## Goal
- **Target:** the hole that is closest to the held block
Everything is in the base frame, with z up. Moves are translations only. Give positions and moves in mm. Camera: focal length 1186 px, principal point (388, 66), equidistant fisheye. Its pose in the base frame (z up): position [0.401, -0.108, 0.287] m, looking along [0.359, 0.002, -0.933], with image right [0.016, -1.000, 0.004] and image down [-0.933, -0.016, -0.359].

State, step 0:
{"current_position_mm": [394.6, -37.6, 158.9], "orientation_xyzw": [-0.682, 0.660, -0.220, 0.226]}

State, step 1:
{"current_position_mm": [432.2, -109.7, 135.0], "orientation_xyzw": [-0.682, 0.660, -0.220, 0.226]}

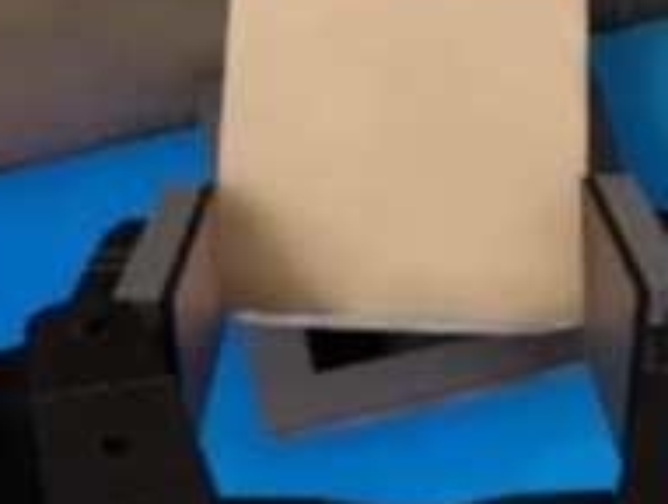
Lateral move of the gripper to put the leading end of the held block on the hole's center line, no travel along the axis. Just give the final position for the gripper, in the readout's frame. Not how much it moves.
[435.8, -110.2, 135.0]
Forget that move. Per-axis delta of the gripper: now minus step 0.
[37.6, -72.1, -23.9]
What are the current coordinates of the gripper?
[432.2, -109.7, 135.0]
